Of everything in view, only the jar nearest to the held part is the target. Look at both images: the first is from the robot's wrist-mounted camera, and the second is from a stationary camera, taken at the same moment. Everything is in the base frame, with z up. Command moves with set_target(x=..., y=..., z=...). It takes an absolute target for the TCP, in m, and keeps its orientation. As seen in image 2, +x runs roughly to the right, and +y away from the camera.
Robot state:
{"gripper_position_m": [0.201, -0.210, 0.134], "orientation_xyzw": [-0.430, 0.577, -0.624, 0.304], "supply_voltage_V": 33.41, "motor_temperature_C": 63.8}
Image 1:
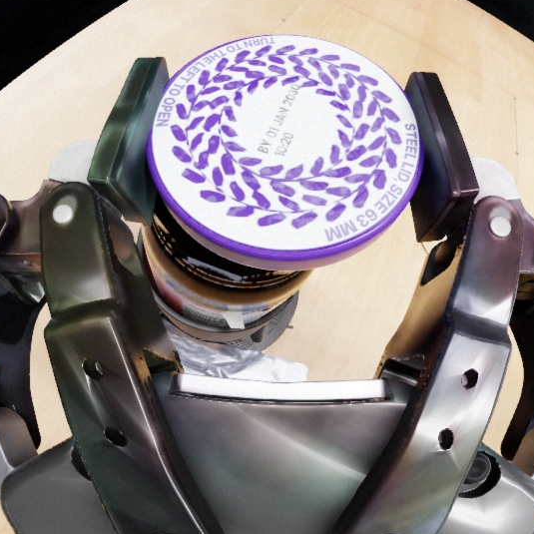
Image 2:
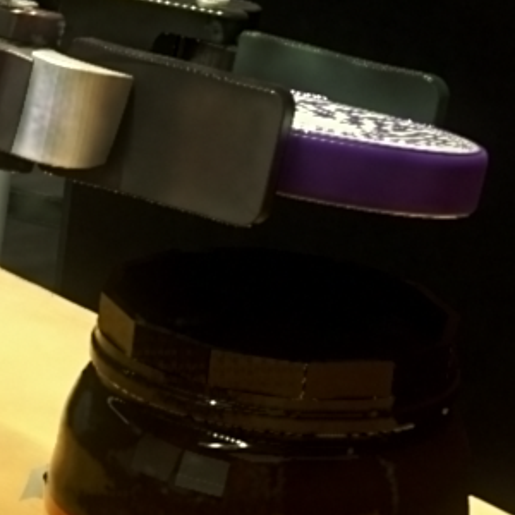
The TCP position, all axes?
[0.201, -0.210, 0.134]
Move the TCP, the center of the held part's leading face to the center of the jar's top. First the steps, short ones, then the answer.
Now at [0.201, -0.210, 0.134]
Move by [0.004, 0.005, -0.024]
x: 0.201 + 0.004 = 0.205
y: -0.210 + 0.005 = -0.205
z: 0.134 - 0.024 = 0.110
Answer: set_target(x=0.205, y=-0.205, z=0.110)
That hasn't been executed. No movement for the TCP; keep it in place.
set_target(x=0.201, y=-0.210, z=0.134)
